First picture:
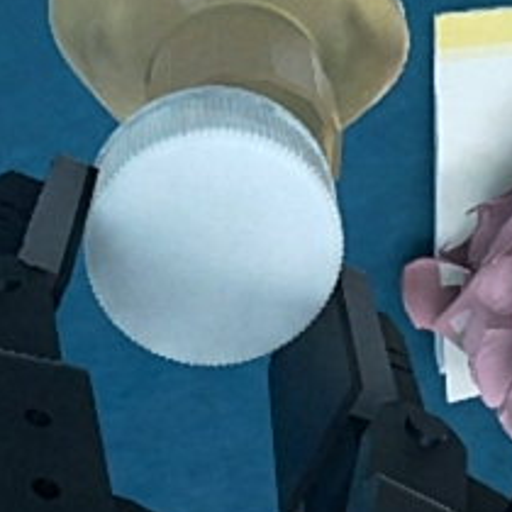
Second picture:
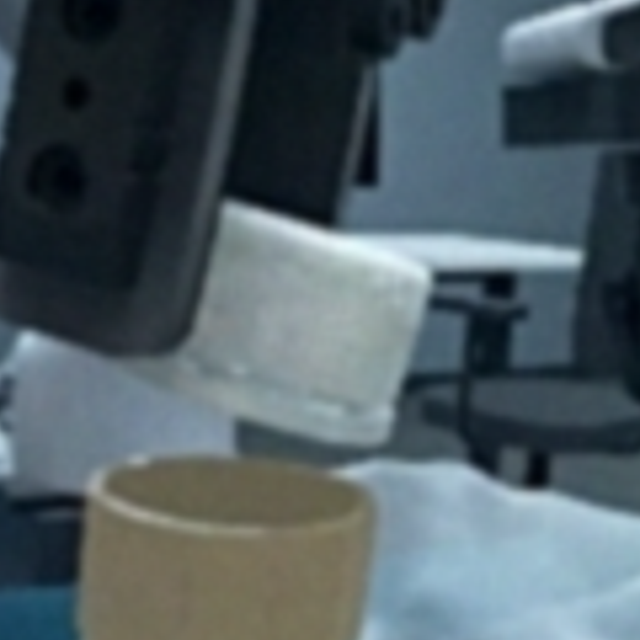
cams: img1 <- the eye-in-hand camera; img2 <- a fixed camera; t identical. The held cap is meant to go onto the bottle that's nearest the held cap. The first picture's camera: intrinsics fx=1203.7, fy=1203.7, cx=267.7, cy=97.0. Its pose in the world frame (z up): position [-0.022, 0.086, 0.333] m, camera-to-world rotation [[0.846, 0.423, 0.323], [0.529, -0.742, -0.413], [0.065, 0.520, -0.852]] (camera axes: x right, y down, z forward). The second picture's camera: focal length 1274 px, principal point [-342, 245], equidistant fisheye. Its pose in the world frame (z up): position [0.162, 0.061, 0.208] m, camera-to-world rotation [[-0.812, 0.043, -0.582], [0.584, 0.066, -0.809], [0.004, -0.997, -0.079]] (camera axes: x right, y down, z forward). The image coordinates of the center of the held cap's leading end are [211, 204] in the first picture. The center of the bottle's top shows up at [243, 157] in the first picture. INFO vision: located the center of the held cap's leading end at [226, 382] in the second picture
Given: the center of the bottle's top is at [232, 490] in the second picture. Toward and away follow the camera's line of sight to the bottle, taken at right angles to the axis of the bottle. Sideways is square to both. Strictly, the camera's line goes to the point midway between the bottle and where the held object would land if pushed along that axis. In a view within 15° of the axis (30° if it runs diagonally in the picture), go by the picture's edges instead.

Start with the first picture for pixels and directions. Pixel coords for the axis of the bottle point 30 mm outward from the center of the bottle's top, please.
[253, 279]
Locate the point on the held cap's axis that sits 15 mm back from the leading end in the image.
[213, 243]
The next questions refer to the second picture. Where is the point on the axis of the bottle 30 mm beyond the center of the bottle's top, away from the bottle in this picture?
[249, 207]
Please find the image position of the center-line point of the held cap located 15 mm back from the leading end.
[269, 251]
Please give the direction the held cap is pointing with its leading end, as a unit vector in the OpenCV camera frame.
[-0.25, 0.95, 0.18]
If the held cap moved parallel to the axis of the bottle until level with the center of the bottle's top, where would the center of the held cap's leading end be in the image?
[219, 477]
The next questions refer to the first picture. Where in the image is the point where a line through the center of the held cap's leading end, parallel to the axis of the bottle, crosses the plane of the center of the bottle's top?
[210, 165]
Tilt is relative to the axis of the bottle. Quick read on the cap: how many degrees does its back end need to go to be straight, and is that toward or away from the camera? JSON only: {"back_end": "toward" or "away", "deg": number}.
{"back_end": "away", "deg": 15}
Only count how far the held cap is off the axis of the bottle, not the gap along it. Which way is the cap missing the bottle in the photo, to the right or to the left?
It's missing it to the left.
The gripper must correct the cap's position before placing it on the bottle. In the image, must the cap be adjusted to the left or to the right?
To the right
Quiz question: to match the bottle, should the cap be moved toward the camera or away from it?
Toward it
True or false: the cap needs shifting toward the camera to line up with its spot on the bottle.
True
